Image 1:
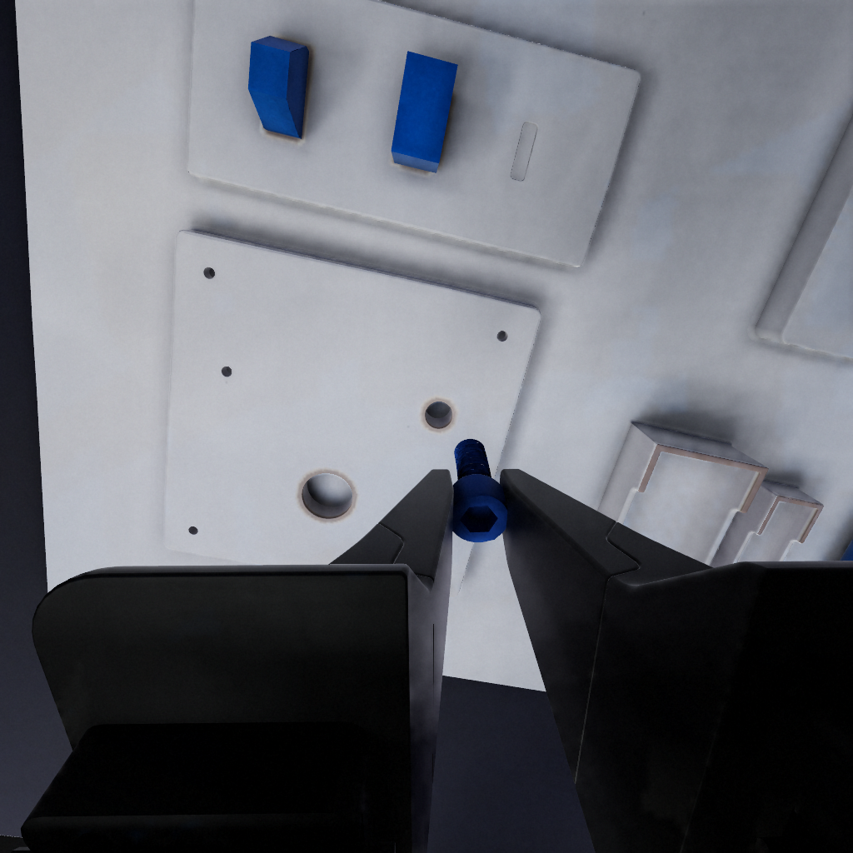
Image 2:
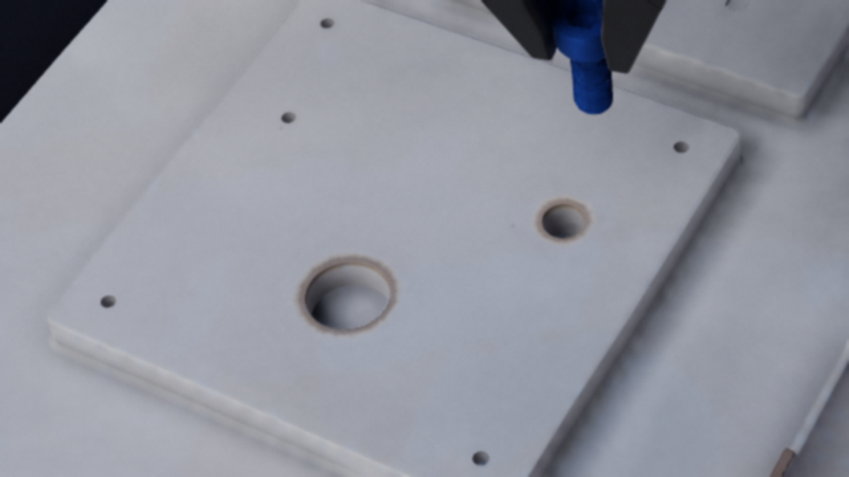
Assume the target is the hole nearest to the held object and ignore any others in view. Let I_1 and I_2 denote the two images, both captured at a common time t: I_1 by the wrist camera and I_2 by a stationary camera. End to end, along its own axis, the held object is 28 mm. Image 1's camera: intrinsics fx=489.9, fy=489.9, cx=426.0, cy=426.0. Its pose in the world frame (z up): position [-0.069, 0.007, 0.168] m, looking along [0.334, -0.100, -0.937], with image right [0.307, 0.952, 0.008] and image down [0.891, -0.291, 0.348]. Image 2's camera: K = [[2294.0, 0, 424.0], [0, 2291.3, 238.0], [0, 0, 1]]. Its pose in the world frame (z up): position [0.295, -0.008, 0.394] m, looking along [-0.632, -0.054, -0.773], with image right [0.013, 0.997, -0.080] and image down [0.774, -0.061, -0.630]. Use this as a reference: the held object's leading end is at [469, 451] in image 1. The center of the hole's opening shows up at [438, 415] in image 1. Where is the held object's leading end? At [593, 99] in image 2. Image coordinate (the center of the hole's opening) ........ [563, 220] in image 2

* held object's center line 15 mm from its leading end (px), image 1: [474, 483]
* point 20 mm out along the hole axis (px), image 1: [440, 437]
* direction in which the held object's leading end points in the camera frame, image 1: [0.01, -0.45, 0.89]
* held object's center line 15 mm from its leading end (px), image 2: [588, 53]
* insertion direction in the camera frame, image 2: [0.08, 0.63, 0.77]
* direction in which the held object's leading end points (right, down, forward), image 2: [0.13, 0.54, 0.83]
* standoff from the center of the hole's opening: 36.8 mm
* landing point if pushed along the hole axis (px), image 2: [597, 215]
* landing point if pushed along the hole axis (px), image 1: [459, 406]
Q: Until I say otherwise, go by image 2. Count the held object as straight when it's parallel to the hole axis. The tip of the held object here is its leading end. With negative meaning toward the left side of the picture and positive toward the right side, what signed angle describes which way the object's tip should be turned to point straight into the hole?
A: -3°
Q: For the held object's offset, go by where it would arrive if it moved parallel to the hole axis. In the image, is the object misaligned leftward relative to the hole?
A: No
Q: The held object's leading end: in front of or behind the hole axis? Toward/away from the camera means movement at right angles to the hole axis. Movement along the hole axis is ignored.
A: behind
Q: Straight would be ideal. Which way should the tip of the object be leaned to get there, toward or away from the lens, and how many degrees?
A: Toward the lens, 6°
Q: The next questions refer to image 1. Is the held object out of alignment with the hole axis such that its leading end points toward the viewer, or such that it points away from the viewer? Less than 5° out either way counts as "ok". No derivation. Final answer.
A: toward
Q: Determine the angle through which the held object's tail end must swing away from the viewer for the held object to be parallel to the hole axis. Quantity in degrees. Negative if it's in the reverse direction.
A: -6
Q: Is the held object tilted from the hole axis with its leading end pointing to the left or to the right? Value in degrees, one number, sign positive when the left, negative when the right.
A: -2
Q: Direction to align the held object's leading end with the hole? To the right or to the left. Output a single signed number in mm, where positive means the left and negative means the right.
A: 7.2
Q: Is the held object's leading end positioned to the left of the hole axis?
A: no
